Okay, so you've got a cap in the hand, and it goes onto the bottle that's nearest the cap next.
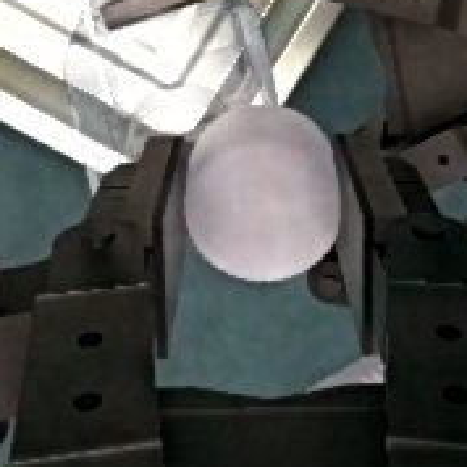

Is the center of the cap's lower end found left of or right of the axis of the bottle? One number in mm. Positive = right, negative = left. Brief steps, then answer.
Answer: Leading end at [262, 172], bottle at [181, 130]
Gap along the axis ≈ 23.1 mm
Pushed straight on, it lands at [248, 131]
Its miss has a component of 65.4 px right
Scale that way ≈ 4.46 px/mm
Offset = 65.4 / 4.46 = 14.7 mm
Answer: 14.7
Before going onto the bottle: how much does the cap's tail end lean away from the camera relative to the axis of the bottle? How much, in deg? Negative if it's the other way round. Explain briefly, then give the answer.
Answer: If it were straight, the cap would be seen about 24° from end-on
It's seen about 27° from end-on
Its tail end leans 27 - 24 = 3° away from the camera, so its leading end points towards the camera
Answer: 3
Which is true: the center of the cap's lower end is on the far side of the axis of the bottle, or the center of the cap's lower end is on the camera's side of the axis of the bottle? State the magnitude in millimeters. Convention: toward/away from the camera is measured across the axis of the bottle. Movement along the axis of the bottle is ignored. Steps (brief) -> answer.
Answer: Leading end at [262, 172], bottle at [181, 130]
Gap along the axis ≈ 23.1 mm
Pushed straight on, it lands at [248, 131]
Its miss has a component of 16.1 px away from the camera
Scale that way ≈ 4.24 px/mm
Offset = 16.1 / 4.24 = 3.8 mm
Answer: far side, 3.8 mm
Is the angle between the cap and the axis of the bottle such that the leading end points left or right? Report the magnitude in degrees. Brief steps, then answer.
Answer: Leading end at [262, 172]
10 mm back along its center line: [263, 197]
If it were straight, that would be at [269, 193]
The difference has a component of 6.7 px left
At about 5.38 px/mm, that's 6.7 / 5.38 = 1.2 mm
Its tail end leans asin(1.2 / 10) = 7° that way, so its leading end points right
Answer: right, 7°
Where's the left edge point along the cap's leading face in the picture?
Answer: [189, 185]
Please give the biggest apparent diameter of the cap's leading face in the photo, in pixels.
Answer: 148 px
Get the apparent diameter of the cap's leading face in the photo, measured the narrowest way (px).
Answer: 136 px
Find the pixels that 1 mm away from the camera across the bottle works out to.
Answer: 4.3
